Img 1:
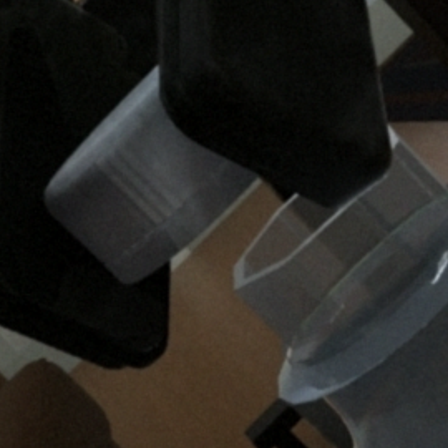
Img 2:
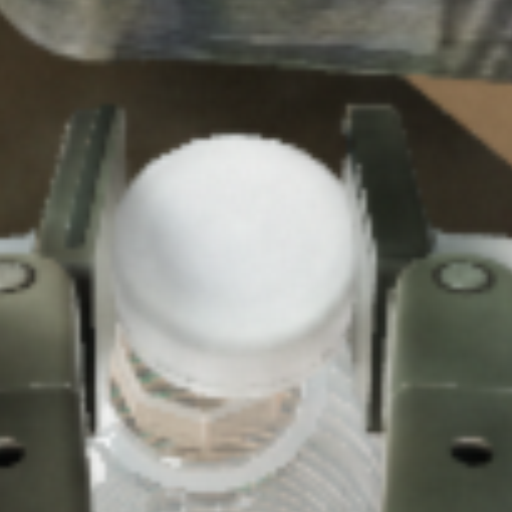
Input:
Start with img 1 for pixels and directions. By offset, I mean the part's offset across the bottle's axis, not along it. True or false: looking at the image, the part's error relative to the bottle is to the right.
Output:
False
